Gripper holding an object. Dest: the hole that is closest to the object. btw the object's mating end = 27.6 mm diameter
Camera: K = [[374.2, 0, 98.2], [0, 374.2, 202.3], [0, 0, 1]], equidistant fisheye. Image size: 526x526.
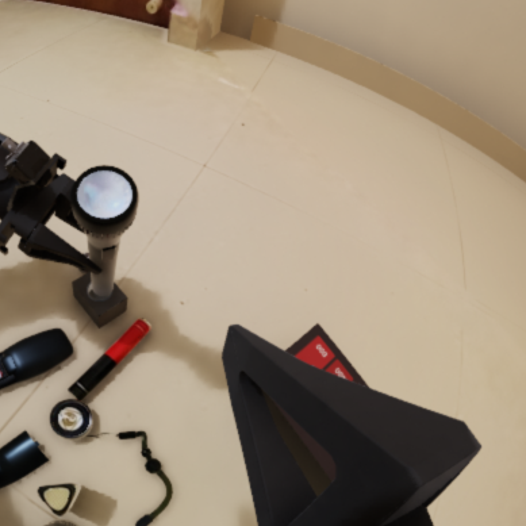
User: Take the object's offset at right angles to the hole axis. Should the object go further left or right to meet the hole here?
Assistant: left
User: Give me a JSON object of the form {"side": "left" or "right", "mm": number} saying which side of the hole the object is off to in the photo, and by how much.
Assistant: {"side": "right", "mm": 3.8}
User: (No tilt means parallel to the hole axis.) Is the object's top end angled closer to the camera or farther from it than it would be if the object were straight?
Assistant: It's angled closer to the camera.
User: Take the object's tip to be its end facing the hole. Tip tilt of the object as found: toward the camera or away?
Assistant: As found, the tip is tilted 15° away from the camera.
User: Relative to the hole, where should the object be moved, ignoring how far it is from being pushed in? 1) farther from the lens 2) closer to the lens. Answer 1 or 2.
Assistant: 2
